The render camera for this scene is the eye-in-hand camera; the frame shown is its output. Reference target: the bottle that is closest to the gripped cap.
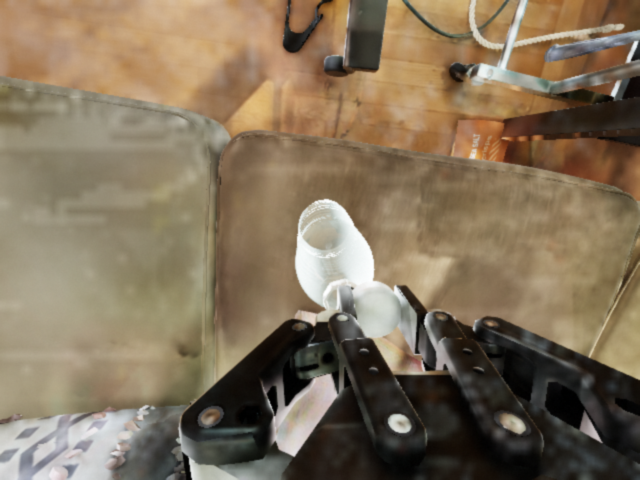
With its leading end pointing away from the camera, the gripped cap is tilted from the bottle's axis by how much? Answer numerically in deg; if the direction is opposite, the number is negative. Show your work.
If it were straight, the gripped cap would be seen about 33° from end-on
It's seen about 24° from end-on
Its tail end leans 33 - 24 = 9° toward the camera, so its leading end points away from the camera
=> 9
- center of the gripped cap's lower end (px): x=371, y=305
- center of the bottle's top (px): x=344, y=303
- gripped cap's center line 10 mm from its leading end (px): x=375, y=312
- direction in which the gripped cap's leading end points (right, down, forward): [-0.01, -0.15, 0.99]
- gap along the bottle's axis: 5.0 mm
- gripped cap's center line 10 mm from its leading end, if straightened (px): x=375, y=314
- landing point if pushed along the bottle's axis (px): x=369, y=300
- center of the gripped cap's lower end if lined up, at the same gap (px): x=345, y=307
